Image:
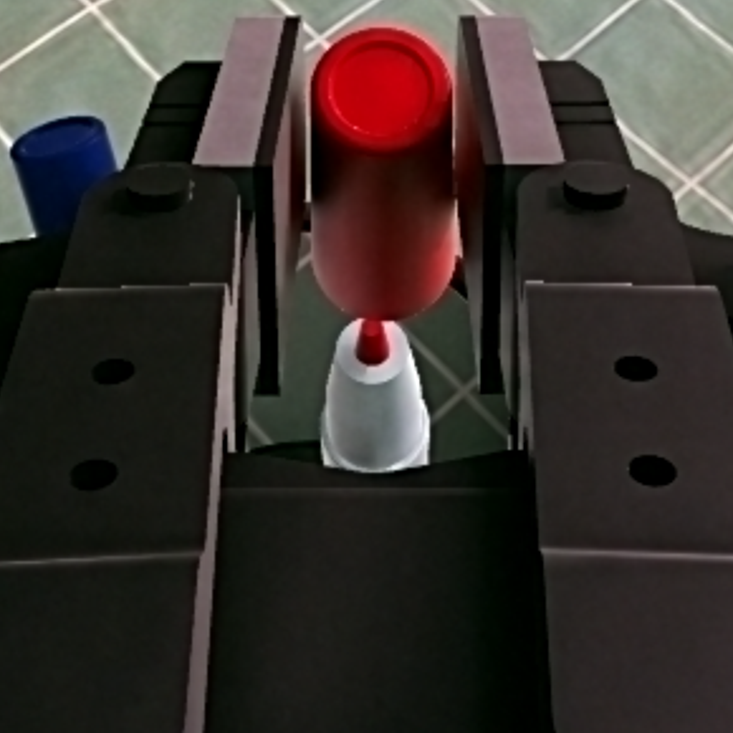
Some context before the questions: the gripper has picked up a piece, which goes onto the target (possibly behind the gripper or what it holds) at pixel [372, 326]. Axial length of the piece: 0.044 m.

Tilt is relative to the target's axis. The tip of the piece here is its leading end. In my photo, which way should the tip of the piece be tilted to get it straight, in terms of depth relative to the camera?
Toward the camera

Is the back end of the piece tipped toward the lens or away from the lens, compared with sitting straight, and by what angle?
Toward the lens, 9°

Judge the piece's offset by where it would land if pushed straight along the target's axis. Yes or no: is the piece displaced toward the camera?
Yes

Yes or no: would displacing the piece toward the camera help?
No

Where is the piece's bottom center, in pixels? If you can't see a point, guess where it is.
(383, 251)

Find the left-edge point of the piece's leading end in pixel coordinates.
(311, 253)

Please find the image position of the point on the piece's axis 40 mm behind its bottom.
(381, 106)

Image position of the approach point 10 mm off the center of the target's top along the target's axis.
(371, 290)

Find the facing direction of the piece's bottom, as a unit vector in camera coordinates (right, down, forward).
[-0.01, 0.51, 0.86]

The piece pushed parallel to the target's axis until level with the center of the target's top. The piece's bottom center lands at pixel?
(384, 353)

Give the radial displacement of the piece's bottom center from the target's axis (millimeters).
4.4 mm
